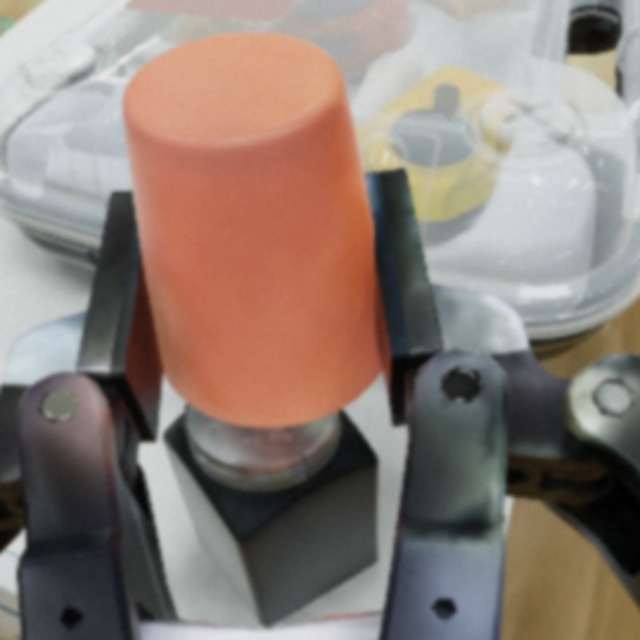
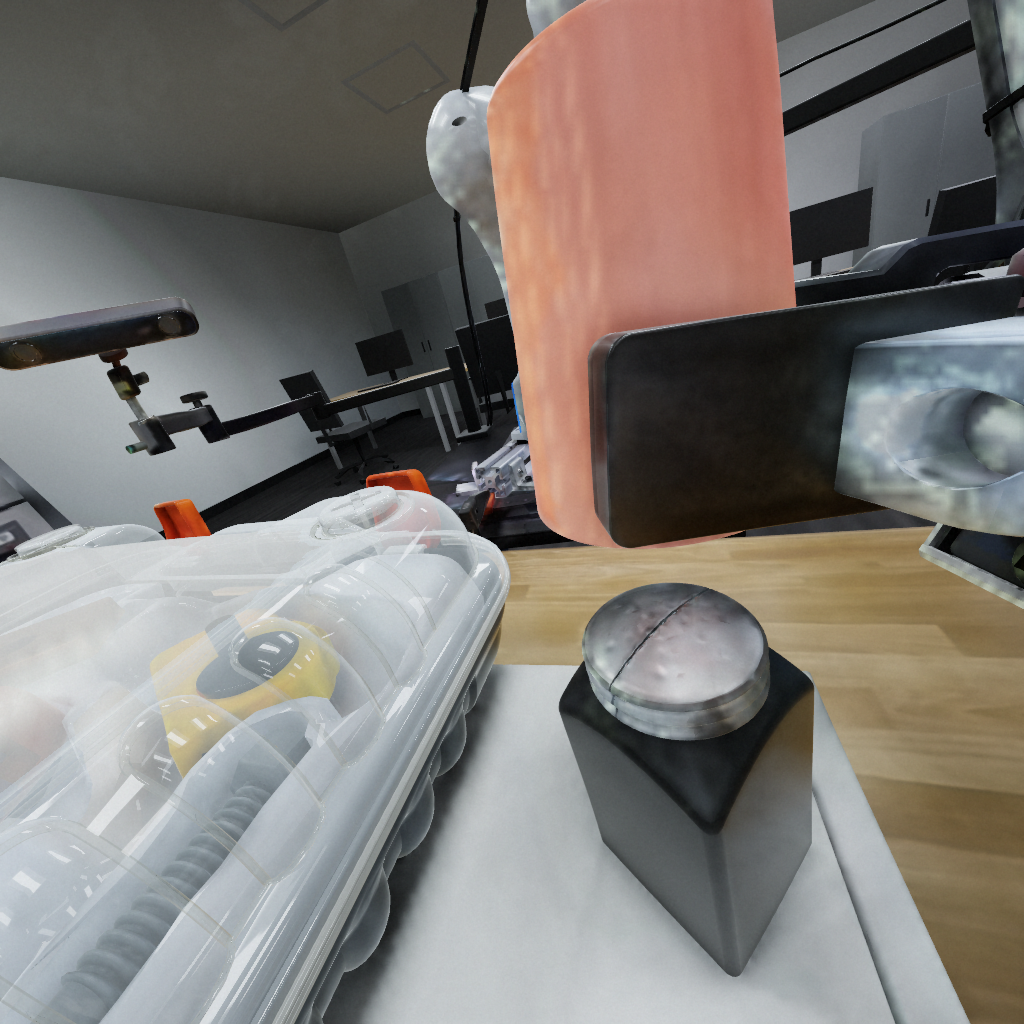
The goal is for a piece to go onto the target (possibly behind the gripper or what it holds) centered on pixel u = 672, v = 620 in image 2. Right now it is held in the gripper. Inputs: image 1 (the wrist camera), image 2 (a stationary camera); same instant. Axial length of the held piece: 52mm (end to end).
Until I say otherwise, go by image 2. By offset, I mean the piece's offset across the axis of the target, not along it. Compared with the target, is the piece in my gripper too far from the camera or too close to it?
It's too far from the camera.
